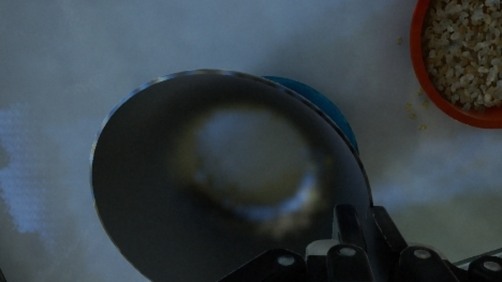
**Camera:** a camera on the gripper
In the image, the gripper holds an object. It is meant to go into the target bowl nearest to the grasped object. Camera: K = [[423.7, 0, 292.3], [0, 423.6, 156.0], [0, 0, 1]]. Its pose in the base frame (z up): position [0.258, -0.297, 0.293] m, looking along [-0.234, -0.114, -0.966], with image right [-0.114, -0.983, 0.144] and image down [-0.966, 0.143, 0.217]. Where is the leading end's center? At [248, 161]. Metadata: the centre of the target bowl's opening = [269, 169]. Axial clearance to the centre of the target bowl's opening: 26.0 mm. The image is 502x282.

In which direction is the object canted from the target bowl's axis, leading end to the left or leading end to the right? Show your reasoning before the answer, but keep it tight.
Leading end at [248, 161]
50 mm back along its center line: [224, 211]
If it were straight, that would be at [254, 189]
The difference has a component of 30.5 px to the left
At about 2.47 px/mm, that's 30.5 / 2.47 = 12.3 mm
Its back end leans asin(12.3 / 50) = 14° that way, so its leading end points to the right
=> right

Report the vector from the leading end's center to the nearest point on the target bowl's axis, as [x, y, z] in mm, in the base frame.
[-13.3, -11.5, 0.0]

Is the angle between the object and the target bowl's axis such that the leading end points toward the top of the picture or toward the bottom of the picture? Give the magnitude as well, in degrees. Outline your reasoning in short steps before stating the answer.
Leading end at [248, 161]
50 mm back along its center line: [224, 211]
If it were straight, that would be at [254, 189]
The difference has a component of 23.1 px toward the bottom of the picture
At about 2.33 px/mm, that's 23.1 / 2.33 = 9.9 mm
Its back end leans asin(9.9 / 50) = 11° that way, so its leading end points toward the top of the picture
=> up, 11°

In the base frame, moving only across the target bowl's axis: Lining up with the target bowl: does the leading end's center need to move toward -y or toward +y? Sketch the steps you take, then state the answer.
Move to the right ≈ 13.0 mm, along [-0.11, -0.99, 0.00]
Move toward the bottom of the picture ≈ 11.8 mm, along [-0.99, 0.11, 0.00]
y: 13.0 × -0.99 + 11.8 × 0.11 = -11.6 mm
=> -y

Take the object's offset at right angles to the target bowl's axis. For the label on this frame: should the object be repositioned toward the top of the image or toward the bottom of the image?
Bottom

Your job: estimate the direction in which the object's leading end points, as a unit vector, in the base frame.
[0.17, -0.27, -0.95]

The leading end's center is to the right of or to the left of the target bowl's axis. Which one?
left
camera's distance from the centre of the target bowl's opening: 25.0 cm
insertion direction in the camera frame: [-0.14, -0.22, 0.97]
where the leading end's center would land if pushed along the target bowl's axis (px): [246, 150]
